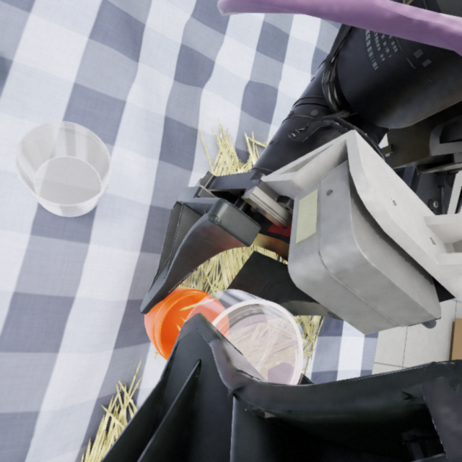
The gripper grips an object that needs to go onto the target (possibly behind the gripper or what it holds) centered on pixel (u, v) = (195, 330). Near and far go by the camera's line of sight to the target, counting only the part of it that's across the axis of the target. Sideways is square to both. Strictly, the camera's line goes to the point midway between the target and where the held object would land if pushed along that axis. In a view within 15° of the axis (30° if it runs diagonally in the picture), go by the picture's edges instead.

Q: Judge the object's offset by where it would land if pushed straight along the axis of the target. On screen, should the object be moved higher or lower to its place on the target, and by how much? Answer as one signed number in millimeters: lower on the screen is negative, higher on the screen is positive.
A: -5.1 mm
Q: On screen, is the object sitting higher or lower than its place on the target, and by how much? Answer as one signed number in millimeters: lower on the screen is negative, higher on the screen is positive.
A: +5.1 mm
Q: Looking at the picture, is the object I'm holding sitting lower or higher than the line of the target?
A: higher
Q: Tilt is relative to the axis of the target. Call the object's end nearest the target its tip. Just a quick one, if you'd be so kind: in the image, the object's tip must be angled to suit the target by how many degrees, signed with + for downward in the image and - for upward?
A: +4.8°
